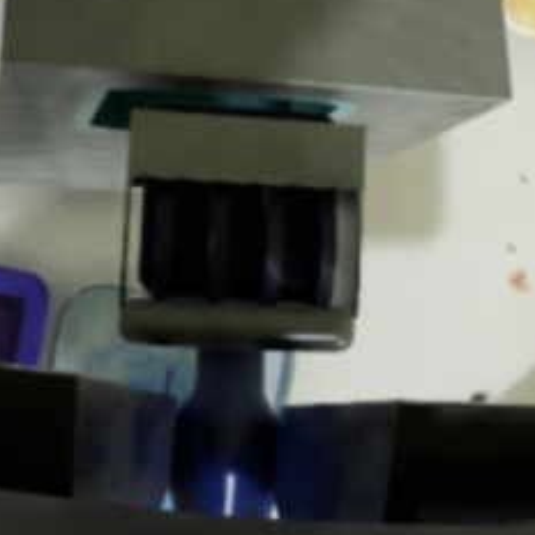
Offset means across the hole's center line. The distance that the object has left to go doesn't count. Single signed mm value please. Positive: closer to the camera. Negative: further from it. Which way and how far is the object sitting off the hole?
12.9
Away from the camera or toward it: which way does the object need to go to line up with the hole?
away
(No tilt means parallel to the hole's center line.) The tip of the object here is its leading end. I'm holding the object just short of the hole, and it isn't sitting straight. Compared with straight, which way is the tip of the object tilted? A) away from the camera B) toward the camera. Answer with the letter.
B
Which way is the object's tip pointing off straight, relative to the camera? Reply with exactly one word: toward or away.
toward
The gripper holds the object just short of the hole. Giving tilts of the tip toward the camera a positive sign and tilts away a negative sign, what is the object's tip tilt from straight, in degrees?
+5°
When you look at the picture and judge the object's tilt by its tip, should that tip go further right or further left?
The tip should go further left.
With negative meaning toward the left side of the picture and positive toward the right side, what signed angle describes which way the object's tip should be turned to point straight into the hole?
-3°
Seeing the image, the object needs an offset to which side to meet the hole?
The left
